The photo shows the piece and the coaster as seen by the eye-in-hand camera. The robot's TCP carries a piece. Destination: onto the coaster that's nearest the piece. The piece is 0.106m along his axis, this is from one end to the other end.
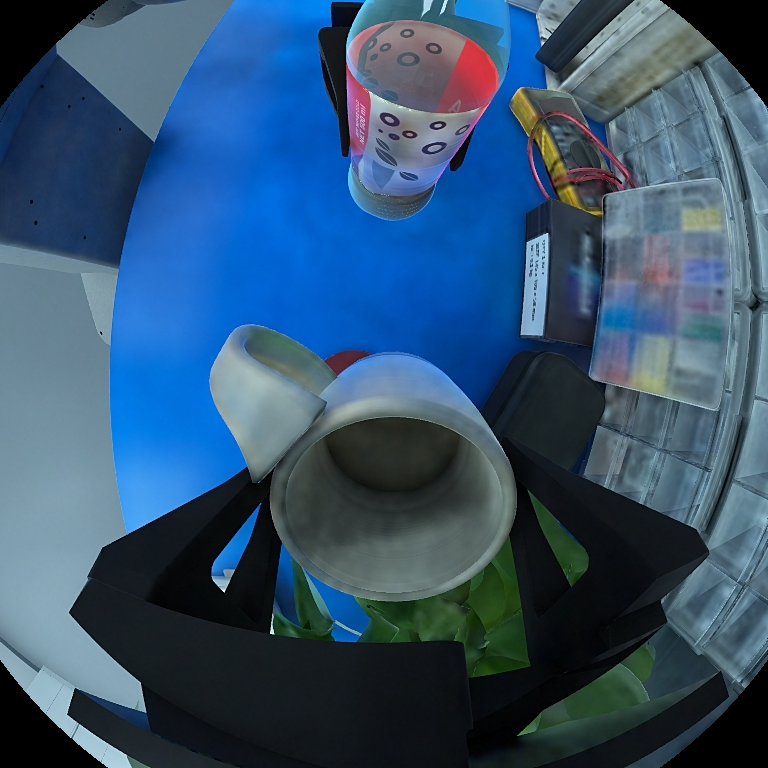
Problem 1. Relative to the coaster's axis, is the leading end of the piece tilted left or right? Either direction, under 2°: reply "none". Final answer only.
Right
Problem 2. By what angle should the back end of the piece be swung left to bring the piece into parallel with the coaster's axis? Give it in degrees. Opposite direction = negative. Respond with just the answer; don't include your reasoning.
-6
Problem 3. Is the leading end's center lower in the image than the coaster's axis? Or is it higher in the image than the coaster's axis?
Higher
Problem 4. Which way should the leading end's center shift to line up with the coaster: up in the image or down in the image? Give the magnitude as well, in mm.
10 mm down
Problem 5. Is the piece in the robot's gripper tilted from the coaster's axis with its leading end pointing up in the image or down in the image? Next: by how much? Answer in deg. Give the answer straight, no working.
1° up
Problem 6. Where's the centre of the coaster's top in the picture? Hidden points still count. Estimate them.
(353, 397)
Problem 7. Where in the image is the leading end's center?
(392, 421)
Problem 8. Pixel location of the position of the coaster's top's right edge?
(400, 396)
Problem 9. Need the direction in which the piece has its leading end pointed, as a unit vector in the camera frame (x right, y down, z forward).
[0.00, -0.18, 0.98]
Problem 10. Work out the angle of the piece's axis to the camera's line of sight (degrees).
17
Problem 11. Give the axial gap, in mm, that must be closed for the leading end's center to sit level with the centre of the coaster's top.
Hard to tell when looking along the axis: probably 103 to 135 mm. A look from the side would help.
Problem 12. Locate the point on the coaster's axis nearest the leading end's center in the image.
(355, 438)
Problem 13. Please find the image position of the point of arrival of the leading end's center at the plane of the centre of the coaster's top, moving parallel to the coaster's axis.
(376, 386)
